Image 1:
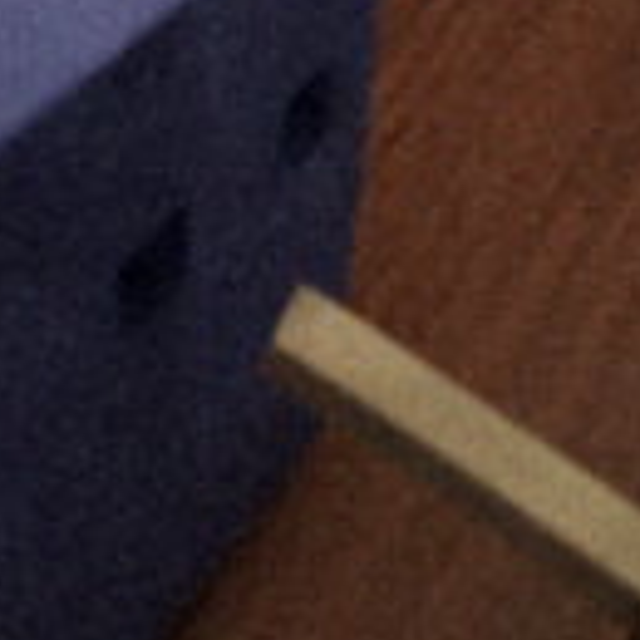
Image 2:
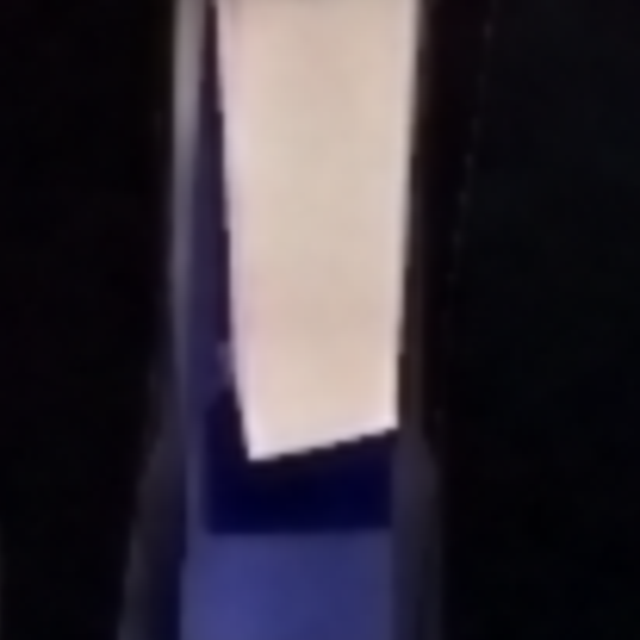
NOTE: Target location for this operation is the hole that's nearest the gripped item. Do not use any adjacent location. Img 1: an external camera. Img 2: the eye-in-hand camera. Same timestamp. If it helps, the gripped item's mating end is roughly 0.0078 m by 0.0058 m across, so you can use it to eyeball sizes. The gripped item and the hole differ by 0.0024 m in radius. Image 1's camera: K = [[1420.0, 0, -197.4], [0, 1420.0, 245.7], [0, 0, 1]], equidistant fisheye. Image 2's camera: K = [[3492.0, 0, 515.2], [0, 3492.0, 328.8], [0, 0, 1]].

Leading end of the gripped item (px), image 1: (274, 324)
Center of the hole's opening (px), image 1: (154, 275)
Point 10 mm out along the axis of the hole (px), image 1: (248, 313)
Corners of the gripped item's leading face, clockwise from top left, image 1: (301, 279), (287, 316), (246, 368), (260, 332)
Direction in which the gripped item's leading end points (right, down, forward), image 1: [-0.74, -0.51, 0.44]
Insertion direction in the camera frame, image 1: [-0.73, -0.33, 0.60]
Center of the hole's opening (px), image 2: (313, 436)
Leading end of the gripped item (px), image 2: (313, 401)
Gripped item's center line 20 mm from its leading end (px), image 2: (309, 234)
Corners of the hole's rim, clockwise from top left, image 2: (196, 344), (424, 338), (430, 529), (200, 535)
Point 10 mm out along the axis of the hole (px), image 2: (312, 409)
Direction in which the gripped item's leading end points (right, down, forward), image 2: [-0.04, 0.40, 0.91]
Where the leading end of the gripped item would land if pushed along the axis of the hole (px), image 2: (314, 437)
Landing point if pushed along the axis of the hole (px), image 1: (154, 275)

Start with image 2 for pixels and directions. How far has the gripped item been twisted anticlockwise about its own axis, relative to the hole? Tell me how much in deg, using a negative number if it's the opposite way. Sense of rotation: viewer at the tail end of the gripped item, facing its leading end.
8

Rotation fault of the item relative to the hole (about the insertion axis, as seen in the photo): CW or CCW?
CCW

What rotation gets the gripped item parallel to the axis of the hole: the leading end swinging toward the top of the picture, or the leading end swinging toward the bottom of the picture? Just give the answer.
Up

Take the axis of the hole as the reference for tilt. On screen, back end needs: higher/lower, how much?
Lower, 14°

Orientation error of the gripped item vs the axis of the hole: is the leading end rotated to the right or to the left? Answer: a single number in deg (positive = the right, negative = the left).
1

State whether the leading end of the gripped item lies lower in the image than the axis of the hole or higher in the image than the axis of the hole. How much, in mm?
0 mm
